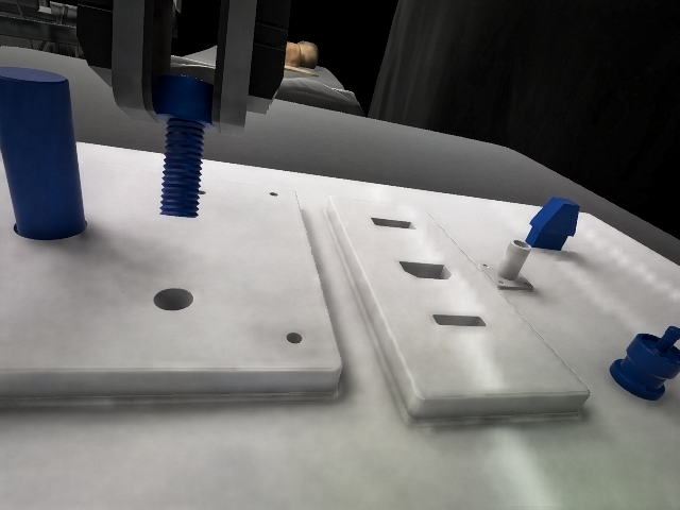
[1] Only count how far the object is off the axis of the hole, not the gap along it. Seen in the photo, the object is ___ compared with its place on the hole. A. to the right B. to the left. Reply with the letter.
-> A
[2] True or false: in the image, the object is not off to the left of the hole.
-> True
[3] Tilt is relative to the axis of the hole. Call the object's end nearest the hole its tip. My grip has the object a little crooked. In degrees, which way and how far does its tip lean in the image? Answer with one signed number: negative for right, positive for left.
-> 4°
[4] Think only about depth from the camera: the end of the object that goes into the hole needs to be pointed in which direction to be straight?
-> Away from the camera
